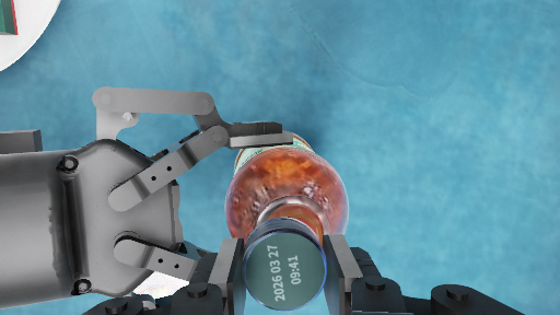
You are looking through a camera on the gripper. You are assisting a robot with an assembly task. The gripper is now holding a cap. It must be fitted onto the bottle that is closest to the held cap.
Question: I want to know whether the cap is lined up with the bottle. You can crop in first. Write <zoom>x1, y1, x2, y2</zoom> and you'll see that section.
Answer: <zoom>190, 175, 330, 315</zoom>
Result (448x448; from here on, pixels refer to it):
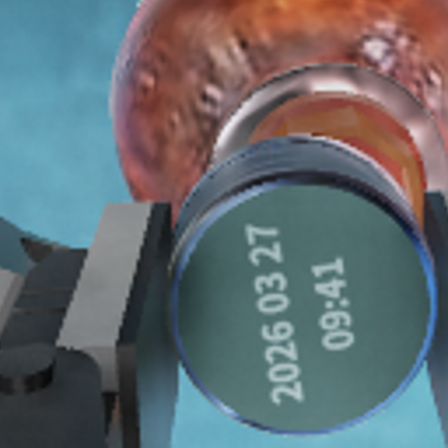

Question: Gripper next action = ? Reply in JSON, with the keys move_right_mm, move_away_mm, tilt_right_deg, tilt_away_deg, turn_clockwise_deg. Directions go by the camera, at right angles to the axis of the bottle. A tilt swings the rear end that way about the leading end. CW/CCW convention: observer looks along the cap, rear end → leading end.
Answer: {"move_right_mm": 6.1, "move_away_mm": 2.7, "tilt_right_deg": 0, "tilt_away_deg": 1, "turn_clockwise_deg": 0}
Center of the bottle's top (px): (339, 212)
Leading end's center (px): (296, 259)
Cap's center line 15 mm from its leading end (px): (303, 306)
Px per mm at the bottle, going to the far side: 7.6
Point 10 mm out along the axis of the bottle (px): (346, 239)
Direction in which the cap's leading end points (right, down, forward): [-0.04, -0.10, 0.99]
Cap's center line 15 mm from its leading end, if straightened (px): (304, 309)
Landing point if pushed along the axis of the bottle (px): (288, 202)
